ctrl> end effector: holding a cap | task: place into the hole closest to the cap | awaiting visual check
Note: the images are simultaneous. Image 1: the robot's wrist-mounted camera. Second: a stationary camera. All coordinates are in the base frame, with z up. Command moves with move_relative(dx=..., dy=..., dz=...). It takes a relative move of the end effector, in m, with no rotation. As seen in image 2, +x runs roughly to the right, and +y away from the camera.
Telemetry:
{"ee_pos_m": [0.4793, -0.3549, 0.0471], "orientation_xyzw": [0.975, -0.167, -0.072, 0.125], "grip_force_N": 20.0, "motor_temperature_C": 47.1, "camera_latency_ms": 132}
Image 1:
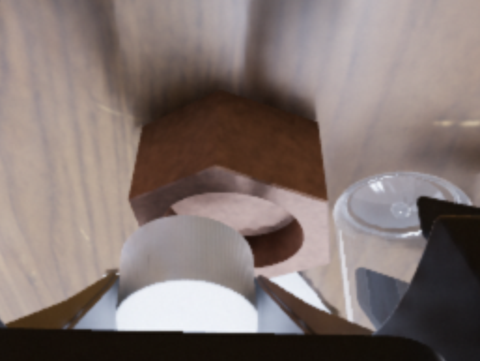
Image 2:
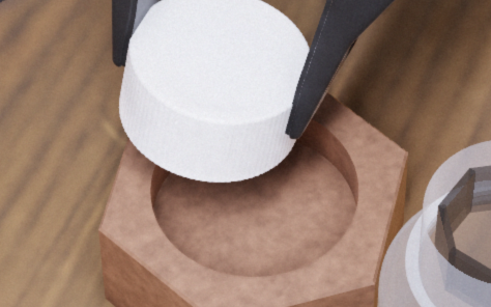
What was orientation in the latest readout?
[0.975, -0.167, -0.072, 0.125]
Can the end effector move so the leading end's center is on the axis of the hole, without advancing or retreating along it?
move_relative(dx=0.0097, dy=-0.0096, dz=0.0000)
